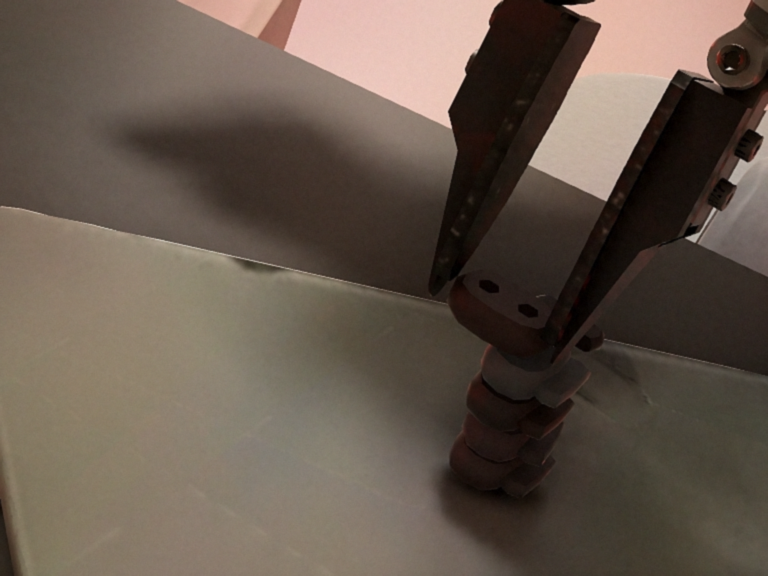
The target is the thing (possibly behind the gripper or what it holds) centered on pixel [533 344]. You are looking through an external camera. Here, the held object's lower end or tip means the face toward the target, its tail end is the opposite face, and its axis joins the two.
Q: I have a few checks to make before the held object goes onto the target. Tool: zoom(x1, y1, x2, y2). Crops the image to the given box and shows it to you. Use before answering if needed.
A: zoom(400, 210, 650, 460)
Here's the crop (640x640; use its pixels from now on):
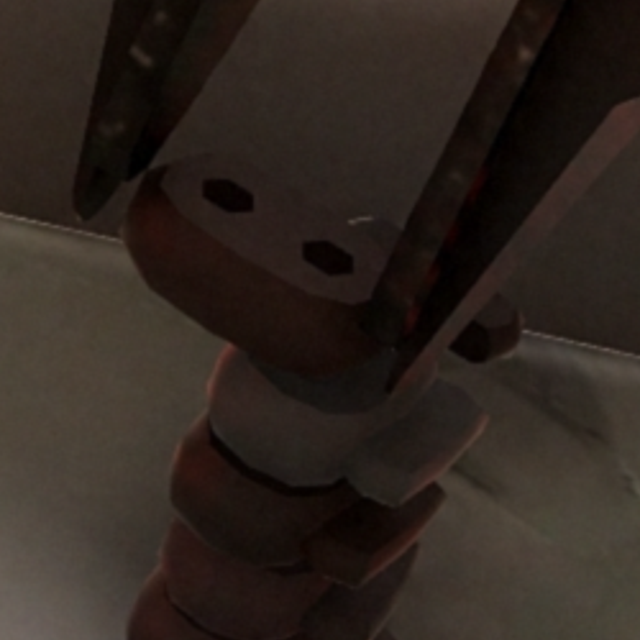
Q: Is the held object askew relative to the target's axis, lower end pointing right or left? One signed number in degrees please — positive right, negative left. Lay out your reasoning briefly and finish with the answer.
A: Lower end at (246, 301)
10 mm back along its center line: (290, 197)
If it were straight, that would be at (293, 198)
The difference has a component of 3.4 px left
At about 13.53 px/mm, that's 3.4 / 13.53 = 0.3 mm
Its tail end leans asin(0.3 / 10) = 2° that way, so its lower end points right
So: 2
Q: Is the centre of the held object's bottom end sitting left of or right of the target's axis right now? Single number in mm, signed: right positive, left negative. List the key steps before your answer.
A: Lower end at (246, 301), target at (340, 344)
Gap along the axis ≈ 0.7 mm
Pushed straight on, it lands at (243, 308)
Its miss has a component of 104.2 px left
Scale that way ≈ 13.3 px/mm
Offset = 104.2 / 13.3 = 7.8 mm
So: -7.8
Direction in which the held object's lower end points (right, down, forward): [-0.30, 0.78, 0.55]
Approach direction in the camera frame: [-0.32, 0.77, 0.55]
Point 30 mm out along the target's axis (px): (492, 29)
